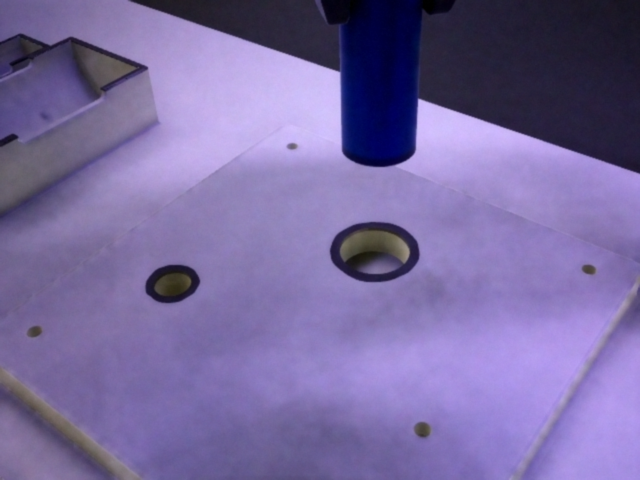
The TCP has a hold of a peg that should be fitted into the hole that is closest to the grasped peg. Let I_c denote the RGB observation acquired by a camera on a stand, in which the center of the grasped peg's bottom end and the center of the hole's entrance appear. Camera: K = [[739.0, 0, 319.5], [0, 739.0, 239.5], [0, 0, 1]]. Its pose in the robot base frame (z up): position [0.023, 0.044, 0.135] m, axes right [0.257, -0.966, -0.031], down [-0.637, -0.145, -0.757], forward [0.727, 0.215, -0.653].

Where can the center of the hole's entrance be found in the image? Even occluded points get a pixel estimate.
(374, 250)
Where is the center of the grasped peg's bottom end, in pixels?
(378, 149)
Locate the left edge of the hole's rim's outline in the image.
(339, 249)
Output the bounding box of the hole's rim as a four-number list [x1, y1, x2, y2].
[339, 227, 409, 274]
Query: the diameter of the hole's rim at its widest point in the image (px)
70
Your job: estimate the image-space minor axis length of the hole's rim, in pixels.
46
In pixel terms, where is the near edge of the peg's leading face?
(378, 168)
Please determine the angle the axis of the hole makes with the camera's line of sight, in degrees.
48
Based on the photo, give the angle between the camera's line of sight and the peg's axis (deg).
62
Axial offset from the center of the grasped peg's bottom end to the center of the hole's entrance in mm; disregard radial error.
30.4 mm
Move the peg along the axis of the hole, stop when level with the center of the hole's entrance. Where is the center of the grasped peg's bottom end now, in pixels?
(376, 254)
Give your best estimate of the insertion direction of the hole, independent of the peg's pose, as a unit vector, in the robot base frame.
[0.00, 0.00, -1.00]
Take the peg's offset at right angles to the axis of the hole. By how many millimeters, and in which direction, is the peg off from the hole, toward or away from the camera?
1.6 mm toward the camera
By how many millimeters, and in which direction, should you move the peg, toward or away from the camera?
1.6 mm away from the camera
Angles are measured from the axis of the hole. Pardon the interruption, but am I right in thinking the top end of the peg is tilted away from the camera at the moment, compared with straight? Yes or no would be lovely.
Yes
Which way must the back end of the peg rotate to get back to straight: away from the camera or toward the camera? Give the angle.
Toward the camera, 6°
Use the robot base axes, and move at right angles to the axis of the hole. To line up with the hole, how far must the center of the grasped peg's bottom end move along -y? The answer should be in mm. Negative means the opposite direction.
-0.7
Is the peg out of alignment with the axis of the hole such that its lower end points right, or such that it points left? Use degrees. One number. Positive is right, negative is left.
1
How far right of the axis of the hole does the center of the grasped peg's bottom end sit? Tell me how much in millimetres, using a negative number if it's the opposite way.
0.4
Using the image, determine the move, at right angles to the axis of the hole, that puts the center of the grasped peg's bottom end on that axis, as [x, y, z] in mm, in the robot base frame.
[1.5, 0.7, 0.0]
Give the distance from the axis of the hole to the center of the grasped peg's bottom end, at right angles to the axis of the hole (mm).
1.6
